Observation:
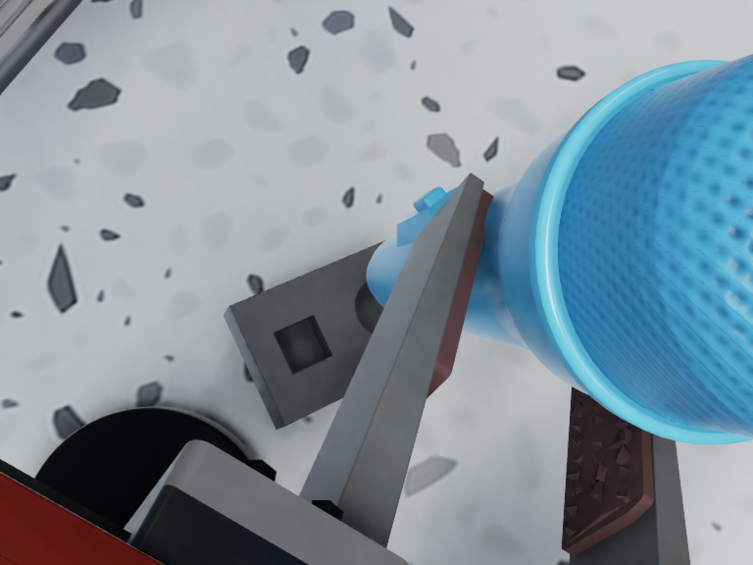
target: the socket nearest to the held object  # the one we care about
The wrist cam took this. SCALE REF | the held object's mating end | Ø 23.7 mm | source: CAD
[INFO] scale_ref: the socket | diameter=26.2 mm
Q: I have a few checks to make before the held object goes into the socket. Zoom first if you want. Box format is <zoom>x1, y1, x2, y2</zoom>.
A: <zoom>290, 220, 460, 390</zoom>
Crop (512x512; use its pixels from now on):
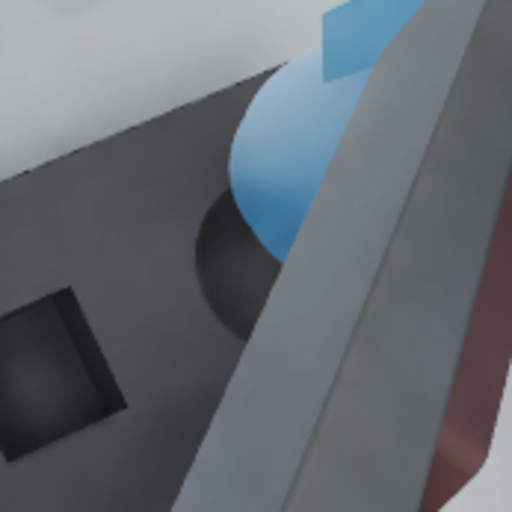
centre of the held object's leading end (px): [316, 168]
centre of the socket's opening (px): [284, 262]
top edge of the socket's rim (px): [284, 172]
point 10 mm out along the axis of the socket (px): [307, 247]
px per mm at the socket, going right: 6.8
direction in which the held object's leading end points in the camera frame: [-0.19, 0.01, 0.98]
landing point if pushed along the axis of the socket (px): [226, 236]

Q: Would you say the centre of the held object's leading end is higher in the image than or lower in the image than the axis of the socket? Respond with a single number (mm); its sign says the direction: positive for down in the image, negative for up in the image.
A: -3.1

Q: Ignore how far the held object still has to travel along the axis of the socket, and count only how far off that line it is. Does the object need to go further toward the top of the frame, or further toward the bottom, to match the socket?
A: Further toward the bottom

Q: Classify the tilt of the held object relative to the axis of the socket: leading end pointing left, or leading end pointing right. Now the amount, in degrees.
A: right, 6°

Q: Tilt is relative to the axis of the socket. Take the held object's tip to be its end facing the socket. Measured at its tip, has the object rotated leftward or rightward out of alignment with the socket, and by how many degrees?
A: Rightward, 6°

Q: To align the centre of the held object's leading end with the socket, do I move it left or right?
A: right

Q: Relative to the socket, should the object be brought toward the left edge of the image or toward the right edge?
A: It should be brought toward the right edge.

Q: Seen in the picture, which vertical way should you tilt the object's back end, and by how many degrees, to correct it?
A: Up, 13°

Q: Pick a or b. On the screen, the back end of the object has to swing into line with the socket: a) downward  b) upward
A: b
